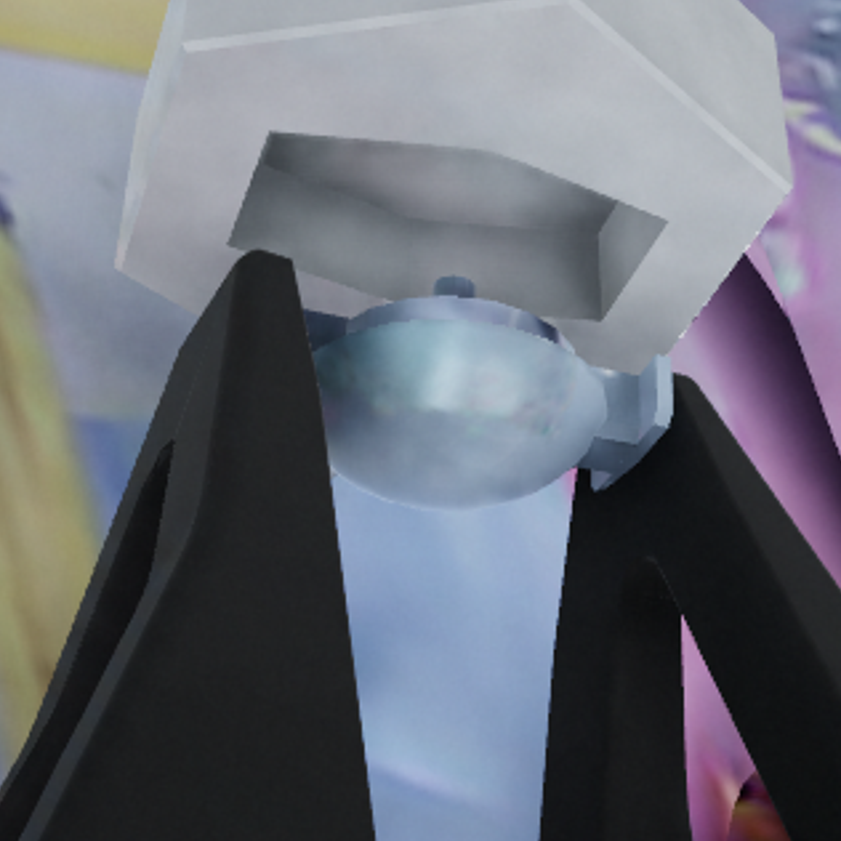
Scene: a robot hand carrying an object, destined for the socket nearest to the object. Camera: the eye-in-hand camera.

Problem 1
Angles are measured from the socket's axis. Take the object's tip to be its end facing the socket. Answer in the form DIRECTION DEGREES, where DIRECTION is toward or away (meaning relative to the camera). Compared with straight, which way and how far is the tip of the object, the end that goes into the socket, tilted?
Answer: toward 3
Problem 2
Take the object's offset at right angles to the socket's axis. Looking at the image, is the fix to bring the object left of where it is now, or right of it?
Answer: The fix is to bring it left.
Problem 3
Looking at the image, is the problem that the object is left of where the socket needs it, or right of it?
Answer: It's right of it.
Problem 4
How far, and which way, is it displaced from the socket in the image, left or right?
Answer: 0.6 mm right
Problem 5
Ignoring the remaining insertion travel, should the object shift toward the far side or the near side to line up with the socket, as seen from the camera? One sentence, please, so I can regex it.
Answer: It should shift toward the far side.
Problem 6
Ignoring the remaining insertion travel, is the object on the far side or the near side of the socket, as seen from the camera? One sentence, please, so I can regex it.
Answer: It is on the near side.
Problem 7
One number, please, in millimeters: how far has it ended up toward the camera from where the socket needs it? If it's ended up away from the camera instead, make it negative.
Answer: +1.6 mm
